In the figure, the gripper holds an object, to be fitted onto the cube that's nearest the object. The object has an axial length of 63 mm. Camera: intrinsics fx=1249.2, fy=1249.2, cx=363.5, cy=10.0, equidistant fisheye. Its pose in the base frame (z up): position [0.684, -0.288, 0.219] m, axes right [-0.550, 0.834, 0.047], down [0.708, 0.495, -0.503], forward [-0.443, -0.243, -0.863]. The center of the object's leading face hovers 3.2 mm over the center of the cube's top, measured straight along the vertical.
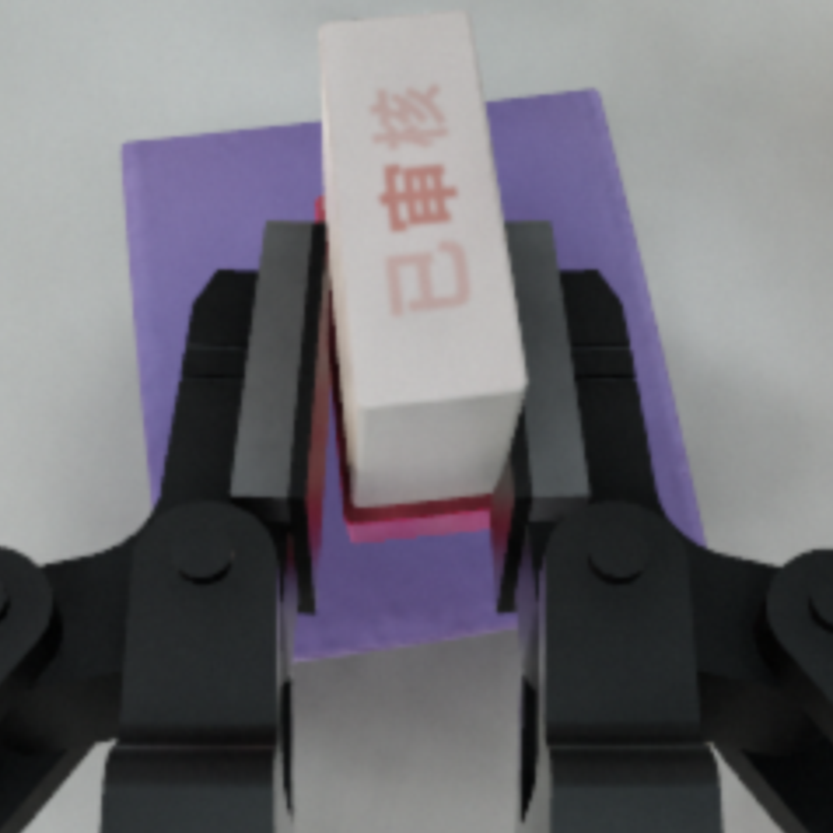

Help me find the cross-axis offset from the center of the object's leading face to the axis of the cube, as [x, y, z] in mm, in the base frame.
[-3.4, -2.1, 0.0]
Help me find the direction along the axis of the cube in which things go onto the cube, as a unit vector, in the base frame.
[0.00, 0.00, -1.00]
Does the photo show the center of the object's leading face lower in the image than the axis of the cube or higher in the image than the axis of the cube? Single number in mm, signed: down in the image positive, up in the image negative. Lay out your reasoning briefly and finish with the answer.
Leading end at (407, 386), cube at (405, 361)
Gap along the axis ≈ 3.2 mm
Pushed straight on, it lands at (405, 392)
Its miss has a component of 30.7 px down in the image
Scale that way ≈ 7.7 px/mm
Offset = 30.7 / 7.7 = 4.0 mm
Answer: 4.0
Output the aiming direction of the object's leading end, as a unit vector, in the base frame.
[-0.03, 0.06, -1.00]
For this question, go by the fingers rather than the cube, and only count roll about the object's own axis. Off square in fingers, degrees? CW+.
-6°
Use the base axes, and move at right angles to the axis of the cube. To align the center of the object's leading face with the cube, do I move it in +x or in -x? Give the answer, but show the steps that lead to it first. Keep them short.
Move right ≈ 0.1 mm, along [-0.55, 0.84, 0.00]
Move down in the image ≈ -4.0 mm, along [0.84, 0.55, 0.00]
x: 0.1 × -0.55 + -4.0 × 0.84 = -3.4 mm
Answer: -x
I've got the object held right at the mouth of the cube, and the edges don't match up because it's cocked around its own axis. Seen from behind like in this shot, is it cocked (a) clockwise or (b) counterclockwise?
a
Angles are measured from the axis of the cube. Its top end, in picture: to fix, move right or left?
right
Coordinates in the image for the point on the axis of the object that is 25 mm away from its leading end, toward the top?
(410, 332)
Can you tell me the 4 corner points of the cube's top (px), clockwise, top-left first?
(118, 139), (600, 84), (718, 583), (169, 673)
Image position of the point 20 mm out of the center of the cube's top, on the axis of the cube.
(420, 317)
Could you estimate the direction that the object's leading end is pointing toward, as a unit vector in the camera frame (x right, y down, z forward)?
[0.02, 0.51, 0.86]
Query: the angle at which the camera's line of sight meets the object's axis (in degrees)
13
